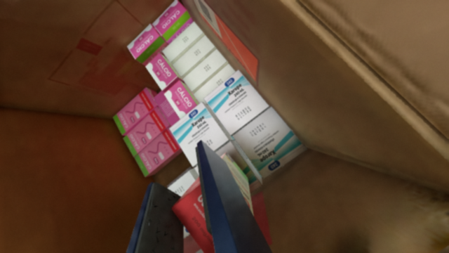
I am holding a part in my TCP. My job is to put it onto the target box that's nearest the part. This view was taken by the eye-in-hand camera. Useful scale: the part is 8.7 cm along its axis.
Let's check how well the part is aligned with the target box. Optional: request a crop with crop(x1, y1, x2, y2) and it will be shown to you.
crop(160, 100, 310, 250)
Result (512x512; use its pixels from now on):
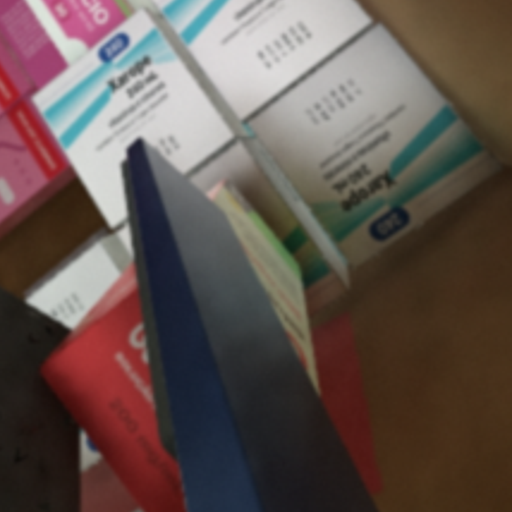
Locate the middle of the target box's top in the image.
(225, 260)
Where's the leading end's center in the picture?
(226, 250)
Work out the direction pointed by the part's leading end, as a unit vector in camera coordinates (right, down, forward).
[0.11, 0.03, 0.99]
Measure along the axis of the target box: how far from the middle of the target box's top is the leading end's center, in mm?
Hard to tell at this size: probably 3 to 23 mm. A closer look would settle it.
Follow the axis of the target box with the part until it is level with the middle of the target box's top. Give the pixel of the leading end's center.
(230, 245)
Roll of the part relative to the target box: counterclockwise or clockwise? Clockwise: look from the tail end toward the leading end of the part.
Counterclockwise
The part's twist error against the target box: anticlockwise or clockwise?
The twist error is anticlockwise.
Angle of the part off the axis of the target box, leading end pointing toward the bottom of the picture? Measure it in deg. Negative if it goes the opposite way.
-4
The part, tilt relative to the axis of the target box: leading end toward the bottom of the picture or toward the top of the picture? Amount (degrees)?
Up, 4°
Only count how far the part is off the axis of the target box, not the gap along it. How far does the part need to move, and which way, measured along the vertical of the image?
5.3 mm toward the bottom
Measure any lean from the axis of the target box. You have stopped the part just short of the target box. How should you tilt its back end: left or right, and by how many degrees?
Left, 7°
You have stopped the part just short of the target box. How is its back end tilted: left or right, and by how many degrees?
Right, 7°
